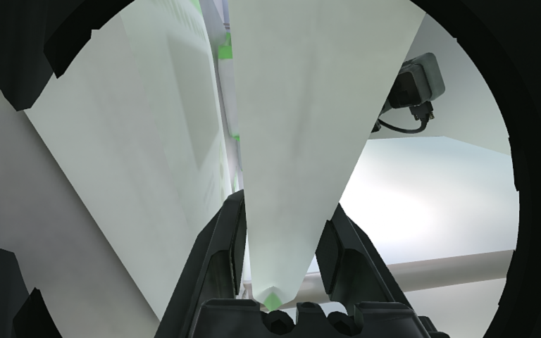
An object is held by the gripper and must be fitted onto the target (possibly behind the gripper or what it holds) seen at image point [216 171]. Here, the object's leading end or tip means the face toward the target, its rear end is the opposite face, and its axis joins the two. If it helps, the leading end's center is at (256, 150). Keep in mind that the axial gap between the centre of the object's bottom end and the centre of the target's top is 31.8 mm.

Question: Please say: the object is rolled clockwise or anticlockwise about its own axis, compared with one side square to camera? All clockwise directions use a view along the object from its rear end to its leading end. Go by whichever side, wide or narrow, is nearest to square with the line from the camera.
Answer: anticlockwise
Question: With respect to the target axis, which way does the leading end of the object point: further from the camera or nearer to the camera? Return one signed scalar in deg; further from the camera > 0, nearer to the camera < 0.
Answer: 5
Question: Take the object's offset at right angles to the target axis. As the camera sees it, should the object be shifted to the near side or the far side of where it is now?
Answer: the far side
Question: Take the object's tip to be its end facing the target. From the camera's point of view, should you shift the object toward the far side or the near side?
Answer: The far side
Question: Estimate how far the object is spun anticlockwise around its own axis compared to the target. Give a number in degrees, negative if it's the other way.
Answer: 13
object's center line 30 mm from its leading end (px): (298, 152)
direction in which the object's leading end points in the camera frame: [-1.00, -0.04, -0.02]
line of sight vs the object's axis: 87 degrees
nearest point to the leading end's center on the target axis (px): (257, 168)
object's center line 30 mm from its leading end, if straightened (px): (297, 148)
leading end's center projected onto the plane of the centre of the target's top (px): (211, 153)
